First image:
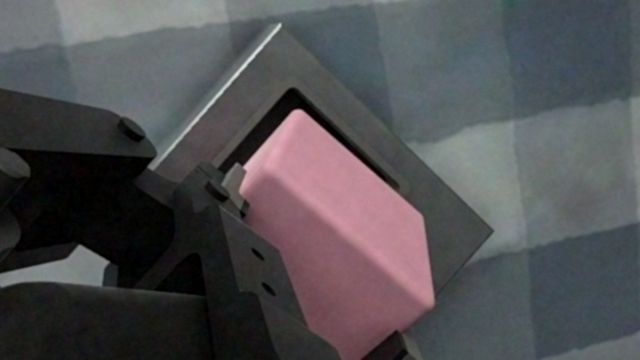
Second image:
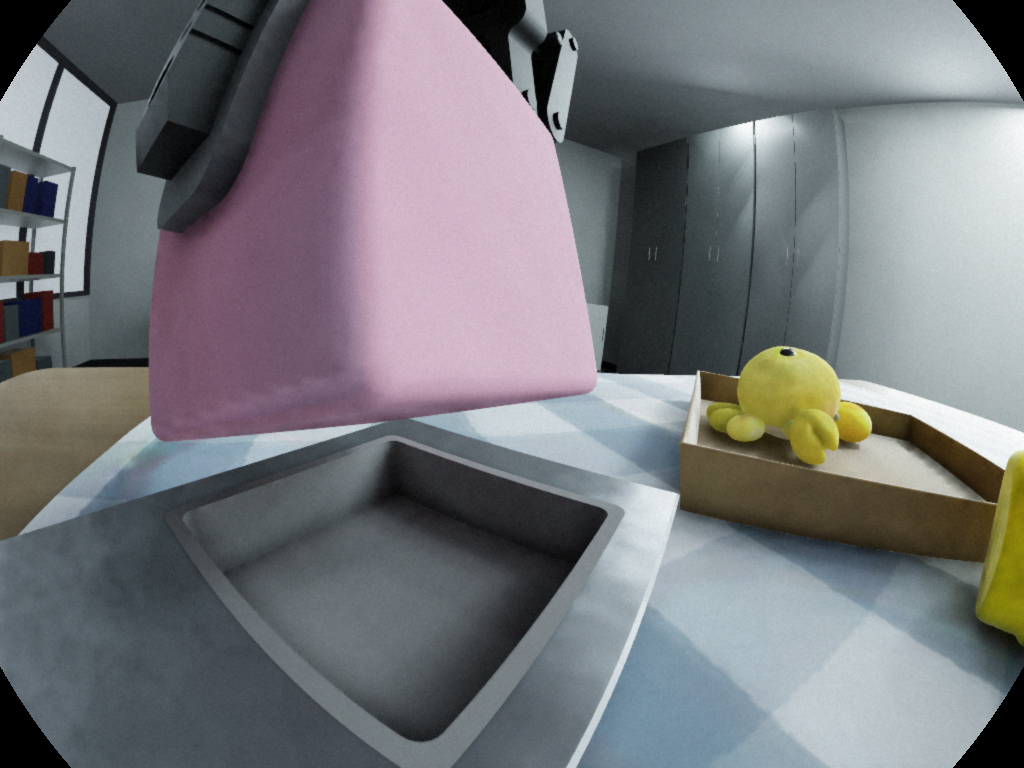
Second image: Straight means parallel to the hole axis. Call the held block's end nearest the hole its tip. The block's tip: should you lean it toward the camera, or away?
away
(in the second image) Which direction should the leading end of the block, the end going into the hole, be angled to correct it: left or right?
left
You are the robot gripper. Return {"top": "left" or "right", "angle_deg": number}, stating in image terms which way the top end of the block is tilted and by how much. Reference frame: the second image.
{"top": "left", "angle_deg": 7}
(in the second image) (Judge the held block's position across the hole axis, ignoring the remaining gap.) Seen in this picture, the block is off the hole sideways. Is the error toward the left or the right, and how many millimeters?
Toward the left, 2.7 mm
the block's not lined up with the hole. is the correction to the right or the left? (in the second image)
to the right
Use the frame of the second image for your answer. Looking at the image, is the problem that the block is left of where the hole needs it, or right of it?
It's left of it.
